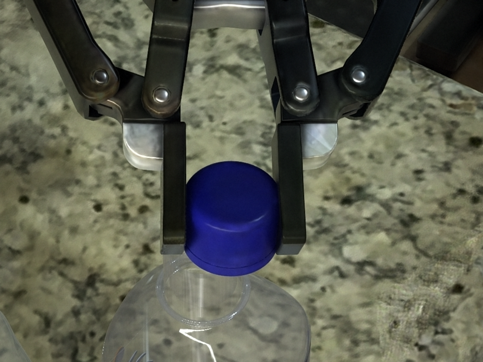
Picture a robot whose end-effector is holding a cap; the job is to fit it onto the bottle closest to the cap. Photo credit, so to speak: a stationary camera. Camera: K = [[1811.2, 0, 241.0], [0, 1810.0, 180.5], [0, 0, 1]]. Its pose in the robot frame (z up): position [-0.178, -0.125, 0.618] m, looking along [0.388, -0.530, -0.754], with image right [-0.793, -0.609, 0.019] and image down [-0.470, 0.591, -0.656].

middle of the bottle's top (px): (202, 246)
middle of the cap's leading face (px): (229, 240)
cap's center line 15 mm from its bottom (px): (231, 207)
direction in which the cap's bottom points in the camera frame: [-0.04, 0.68, 0.73]
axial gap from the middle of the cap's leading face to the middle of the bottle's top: 3.4 mm
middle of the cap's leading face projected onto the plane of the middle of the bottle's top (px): (229, 247)
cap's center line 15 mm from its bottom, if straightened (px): (230, 209)
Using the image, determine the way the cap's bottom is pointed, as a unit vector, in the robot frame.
[0.00, 0.04, -1.00]
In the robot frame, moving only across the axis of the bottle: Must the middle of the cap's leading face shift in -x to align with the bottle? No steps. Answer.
no
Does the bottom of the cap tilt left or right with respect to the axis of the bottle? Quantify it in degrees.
1° left
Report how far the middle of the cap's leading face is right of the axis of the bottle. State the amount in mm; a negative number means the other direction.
8.4
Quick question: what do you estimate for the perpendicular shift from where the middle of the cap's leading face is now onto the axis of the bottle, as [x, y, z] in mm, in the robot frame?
[6.7, 5.1, 0.0]
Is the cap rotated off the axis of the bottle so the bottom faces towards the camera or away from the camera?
towards
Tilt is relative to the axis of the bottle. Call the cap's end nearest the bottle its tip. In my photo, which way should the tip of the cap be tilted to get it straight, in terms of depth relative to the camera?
Away from the camera
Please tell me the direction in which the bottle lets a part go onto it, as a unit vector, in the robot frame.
[0.00, 0.00, -1.00]
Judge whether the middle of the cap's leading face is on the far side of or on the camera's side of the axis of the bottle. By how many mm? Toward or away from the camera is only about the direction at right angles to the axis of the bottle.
0.0 mm
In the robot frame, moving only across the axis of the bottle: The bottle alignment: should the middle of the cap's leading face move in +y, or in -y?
+y
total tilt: 2°
